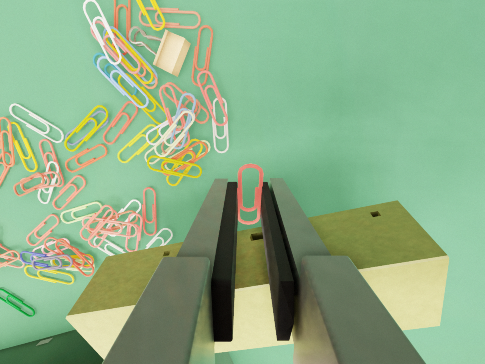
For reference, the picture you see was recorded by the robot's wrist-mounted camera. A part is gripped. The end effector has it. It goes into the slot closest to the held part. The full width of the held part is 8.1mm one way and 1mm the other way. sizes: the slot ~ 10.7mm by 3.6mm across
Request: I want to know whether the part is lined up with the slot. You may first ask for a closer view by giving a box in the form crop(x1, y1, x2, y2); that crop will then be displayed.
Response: crop(160, 130, 290, 260)
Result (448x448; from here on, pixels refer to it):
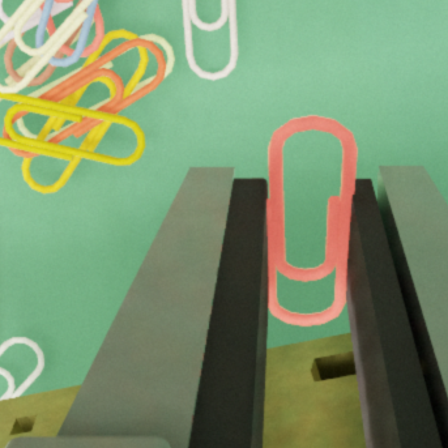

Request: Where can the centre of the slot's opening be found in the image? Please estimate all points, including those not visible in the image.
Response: [360, 361]

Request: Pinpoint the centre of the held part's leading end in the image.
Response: [305, 323]

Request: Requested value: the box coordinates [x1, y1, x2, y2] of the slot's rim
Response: [310, 341, 412, 381]

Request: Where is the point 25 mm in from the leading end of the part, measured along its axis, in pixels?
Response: [307, 141]

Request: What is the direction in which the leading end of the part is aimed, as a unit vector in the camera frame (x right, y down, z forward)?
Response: [0.01, 0.70, 0.71]

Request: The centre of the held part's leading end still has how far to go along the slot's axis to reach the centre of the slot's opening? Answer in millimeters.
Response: 6.1 mm

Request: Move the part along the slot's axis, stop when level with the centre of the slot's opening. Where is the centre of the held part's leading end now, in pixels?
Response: [320, 369]

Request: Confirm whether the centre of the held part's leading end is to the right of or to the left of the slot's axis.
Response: left

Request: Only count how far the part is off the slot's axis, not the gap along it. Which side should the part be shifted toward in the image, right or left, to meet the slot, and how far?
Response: Right, 4.3 mm

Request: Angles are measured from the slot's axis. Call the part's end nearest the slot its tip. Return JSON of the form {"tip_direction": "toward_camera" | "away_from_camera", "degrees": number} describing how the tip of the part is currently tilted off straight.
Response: {"tip_direction": "away_from_camera", "degrees": 19}

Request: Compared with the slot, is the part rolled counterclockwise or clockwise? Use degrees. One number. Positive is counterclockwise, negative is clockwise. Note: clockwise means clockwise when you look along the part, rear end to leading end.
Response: -2

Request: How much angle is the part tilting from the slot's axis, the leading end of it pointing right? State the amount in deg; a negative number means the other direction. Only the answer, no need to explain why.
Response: -11

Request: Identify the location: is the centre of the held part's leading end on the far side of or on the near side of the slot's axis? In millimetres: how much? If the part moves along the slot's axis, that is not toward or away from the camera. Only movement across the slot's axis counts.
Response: far side, 0.7 mm

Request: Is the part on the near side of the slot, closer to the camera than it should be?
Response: No
